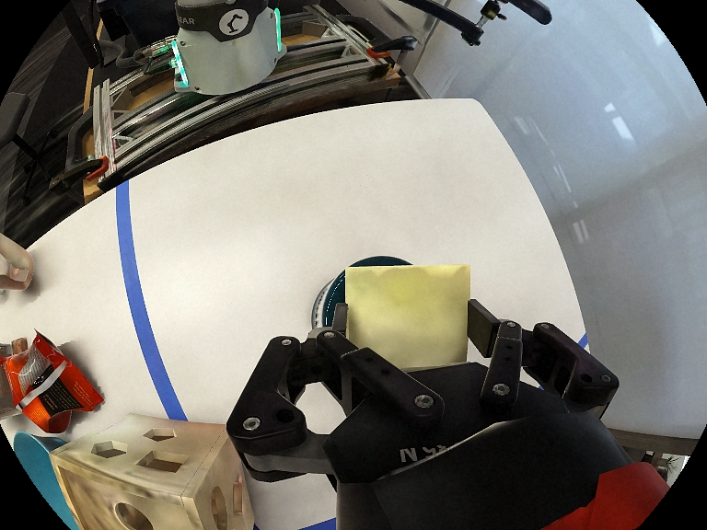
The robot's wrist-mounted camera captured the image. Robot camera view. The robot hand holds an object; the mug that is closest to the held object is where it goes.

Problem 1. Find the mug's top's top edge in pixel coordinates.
[386, 256]
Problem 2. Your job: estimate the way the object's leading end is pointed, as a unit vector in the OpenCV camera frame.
[0.03, 0.02, 1.00]
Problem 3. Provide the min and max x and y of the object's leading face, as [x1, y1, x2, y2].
[345, 264, 463, 383]
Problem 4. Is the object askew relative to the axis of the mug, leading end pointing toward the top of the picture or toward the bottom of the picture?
Up
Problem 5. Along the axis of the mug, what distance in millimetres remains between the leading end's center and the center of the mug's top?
29 mm
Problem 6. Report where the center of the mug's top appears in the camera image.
[388, 318]
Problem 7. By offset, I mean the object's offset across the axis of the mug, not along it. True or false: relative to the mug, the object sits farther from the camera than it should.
True
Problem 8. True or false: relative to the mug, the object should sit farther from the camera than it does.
False
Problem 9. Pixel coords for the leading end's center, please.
[406, 326]
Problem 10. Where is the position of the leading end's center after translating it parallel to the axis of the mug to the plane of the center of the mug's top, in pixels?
[391, 326]
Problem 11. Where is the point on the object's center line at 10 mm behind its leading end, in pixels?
[408, 329]
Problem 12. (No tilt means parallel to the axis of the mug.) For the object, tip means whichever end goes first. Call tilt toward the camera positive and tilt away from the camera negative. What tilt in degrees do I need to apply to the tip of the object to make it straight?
+13°
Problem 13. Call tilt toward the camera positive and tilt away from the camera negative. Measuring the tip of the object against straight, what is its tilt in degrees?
-13°
